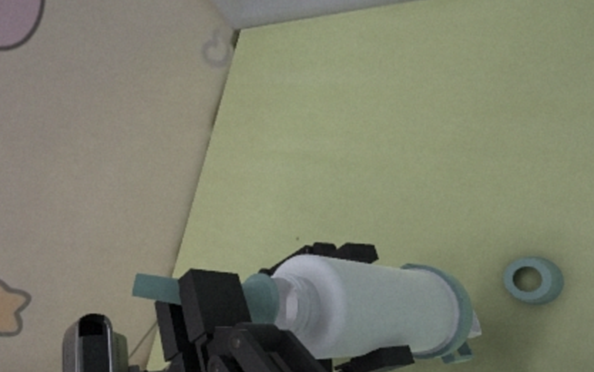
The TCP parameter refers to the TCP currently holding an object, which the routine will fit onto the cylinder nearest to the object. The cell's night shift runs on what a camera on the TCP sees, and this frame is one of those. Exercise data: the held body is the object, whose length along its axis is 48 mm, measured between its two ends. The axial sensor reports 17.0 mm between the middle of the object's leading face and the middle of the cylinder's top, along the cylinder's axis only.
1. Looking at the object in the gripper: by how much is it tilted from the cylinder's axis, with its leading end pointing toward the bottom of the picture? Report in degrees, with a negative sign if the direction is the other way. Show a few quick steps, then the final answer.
Leading end at (257, 304)
30 mm back along its center line: (183, 292)
If it were straight, that would be at (186, 299)
The difference has a component of 7.5 px toward the top of the picture
At about 3.33 px/mm, that's 7.5 / 3.33 = 2.3 mm
Its rear end leans asin(2.3 / 30) = 4° that way, so its leading end points toward the bottom of the picture
=> 4

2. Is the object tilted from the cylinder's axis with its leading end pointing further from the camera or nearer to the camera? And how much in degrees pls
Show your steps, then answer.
Leading end at (257, 304)
30 mm back along its center line: (183, 292)
If it were straight, that would be at (186, 299)
The difference has a component of 3.1 px further from the camera
At about 1.85 px/mm, that's 3.1 / 1.85 = 1.7 mm
Its rear end leans asin(1.7 / 30) = 3° that way, so its leading end points nearer to the camera
=> nearer, 3°

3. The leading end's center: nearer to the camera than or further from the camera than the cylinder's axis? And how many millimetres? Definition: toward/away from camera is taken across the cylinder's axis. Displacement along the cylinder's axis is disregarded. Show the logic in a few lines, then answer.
Leading end at (257, 304), cylinder at (276, 304)
Gap along the axis ≈ 17.0 mm
Pushed straight on, it lands at (290, 306)
Its miss has a component of 14.3 px nearer to the camera
Scale that way ≈ 1.95 px/mm
Offset = 14.3 / 1.95 = 7.3 mm
=> nearer, 7.3 mm
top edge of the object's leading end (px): (261, 273)
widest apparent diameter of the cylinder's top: 62 px
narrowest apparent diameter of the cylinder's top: 45 px
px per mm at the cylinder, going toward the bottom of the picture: 2.6
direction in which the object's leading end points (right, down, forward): [0.79, 0.22, 0.58]
